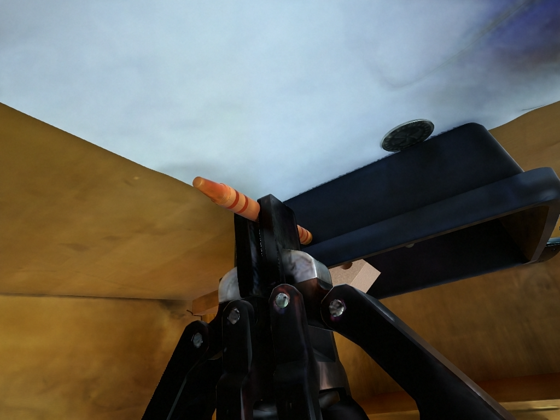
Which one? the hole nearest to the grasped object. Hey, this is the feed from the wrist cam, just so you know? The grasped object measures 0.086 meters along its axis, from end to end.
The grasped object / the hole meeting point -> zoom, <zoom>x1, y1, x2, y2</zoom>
<zoom>280, 190, 380, 290</zoom>
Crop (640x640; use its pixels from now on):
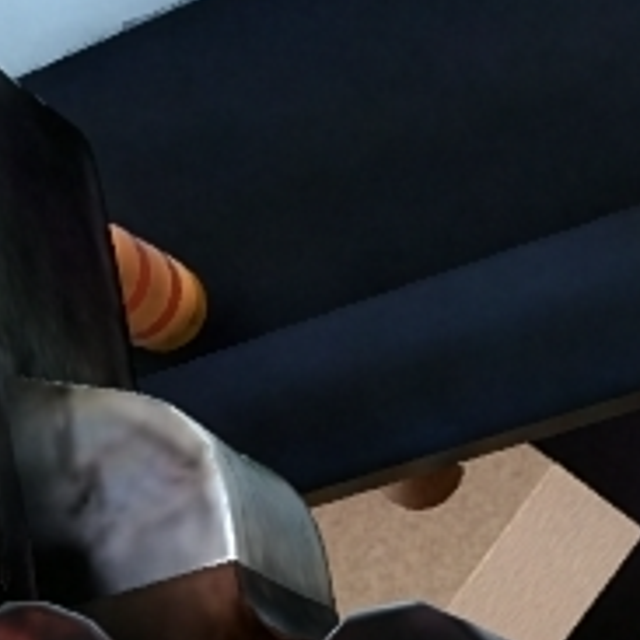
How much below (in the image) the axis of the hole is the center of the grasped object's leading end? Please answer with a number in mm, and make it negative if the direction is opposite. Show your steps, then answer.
Leading end at [166, 308], hole at [417, 463]
Gap along the axis ≈ 65.3 mm
Pushed straight in, it lands at [403, 455]
Its miss has a component of 8.5 px toward the top of the picture
Scale that way ≈ 9.12 px/mm
Offset = 8.5 / 9.12 = 0.9 mm
=> -0.9
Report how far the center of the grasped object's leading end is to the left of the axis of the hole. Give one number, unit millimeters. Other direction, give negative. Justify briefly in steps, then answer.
Leading end at [166, 308], hole at [417, 463]
Gap along the axis ≈ 65.3 mm
Pushed straight in, it lands at [403, 455]
Its miss has a component of 13.6 px to the left
Scale that way ≈ 8.97 px/mm
Offset = 13.6 / 8.97 = 1.5 mm
=> 1.5
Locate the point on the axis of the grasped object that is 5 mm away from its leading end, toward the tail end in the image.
[141, 295]
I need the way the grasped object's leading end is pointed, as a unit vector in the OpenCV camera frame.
[0.47, 0.28, 0.83]
